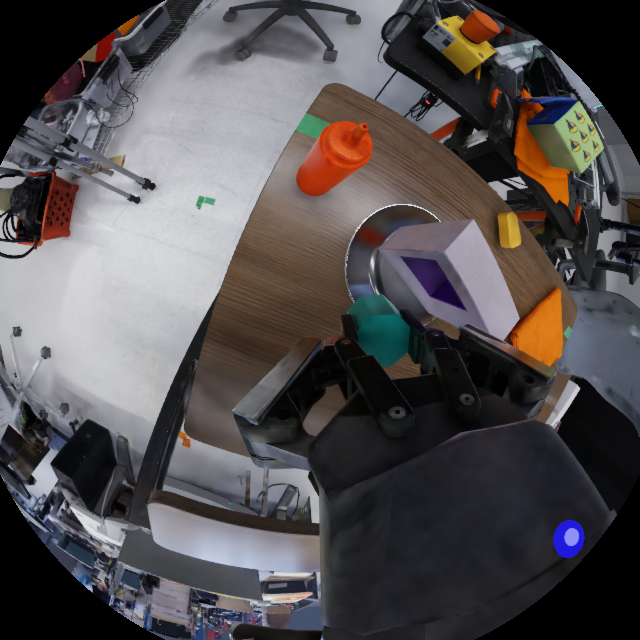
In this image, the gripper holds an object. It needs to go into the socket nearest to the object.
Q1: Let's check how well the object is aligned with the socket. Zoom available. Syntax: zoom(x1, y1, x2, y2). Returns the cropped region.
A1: zoom(330, 220, 480, 370)
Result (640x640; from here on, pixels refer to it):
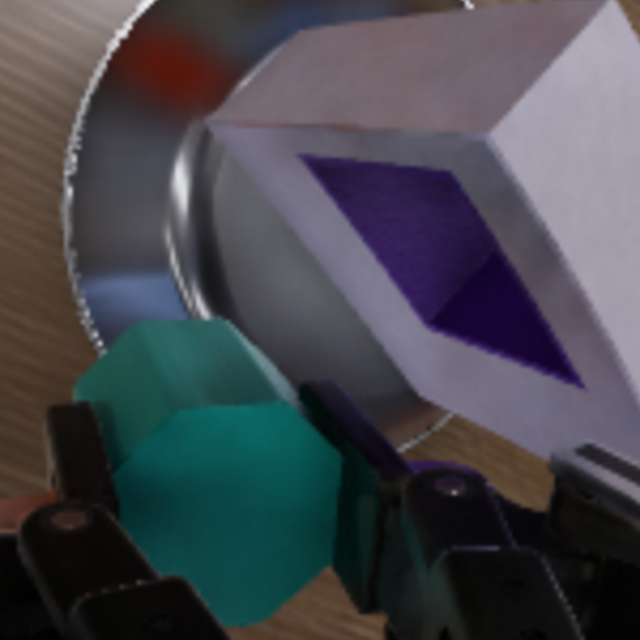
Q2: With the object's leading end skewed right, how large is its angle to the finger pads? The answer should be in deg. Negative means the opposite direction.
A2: +46
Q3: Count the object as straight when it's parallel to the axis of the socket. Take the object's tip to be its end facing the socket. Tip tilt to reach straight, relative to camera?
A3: 12° away from the camera.
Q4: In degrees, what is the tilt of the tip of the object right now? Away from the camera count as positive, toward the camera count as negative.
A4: -12°
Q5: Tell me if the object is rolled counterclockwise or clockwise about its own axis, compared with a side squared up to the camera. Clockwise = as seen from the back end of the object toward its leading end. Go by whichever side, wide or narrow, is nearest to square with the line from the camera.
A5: Clockwise
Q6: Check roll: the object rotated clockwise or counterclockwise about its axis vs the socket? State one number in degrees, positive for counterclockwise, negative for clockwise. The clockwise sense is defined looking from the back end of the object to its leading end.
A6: +2
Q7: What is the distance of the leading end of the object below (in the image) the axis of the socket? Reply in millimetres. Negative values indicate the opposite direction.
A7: -4.5
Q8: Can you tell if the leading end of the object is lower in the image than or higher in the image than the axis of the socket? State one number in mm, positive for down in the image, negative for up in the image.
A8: -4.5
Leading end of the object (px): [282, 384]
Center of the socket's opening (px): [437, 263]
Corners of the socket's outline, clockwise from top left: [307, 162], [449, 180], [574, 380], [427, 323]
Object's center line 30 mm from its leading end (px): [152, 510]
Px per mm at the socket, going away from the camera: 2.0
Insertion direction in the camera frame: [0.71, -0.70, -0.10]
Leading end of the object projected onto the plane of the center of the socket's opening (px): [421, 240]
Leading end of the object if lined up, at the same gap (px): [300, 405]
